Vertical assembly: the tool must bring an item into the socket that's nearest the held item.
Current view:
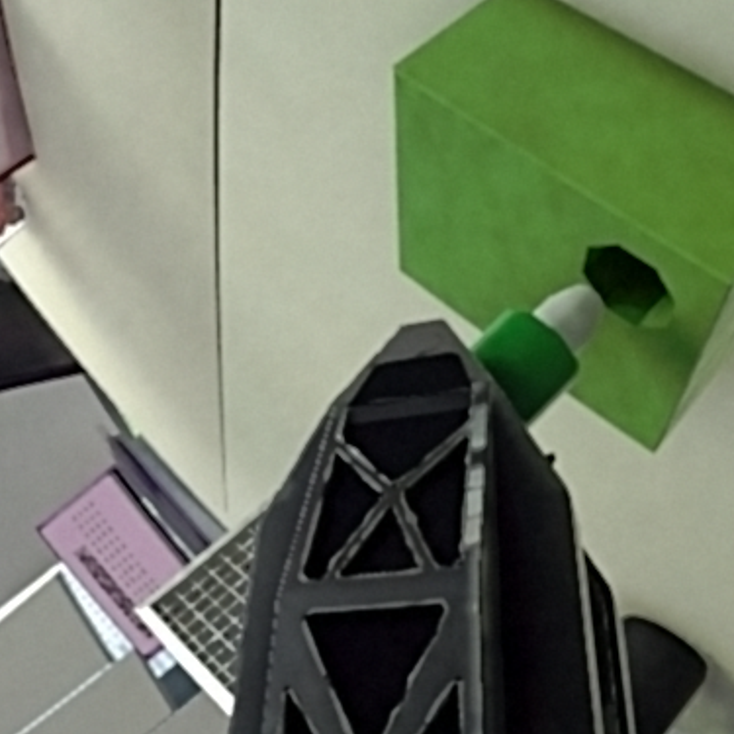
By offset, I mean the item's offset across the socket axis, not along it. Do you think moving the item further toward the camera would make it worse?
No

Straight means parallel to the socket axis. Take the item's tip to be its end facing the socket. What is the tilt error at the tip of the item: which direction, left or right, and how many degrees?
Right, 2°

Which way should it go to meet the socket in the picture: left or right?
Right

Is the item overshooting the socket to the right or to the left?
left

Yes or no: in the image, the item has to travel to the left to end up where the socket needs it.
No
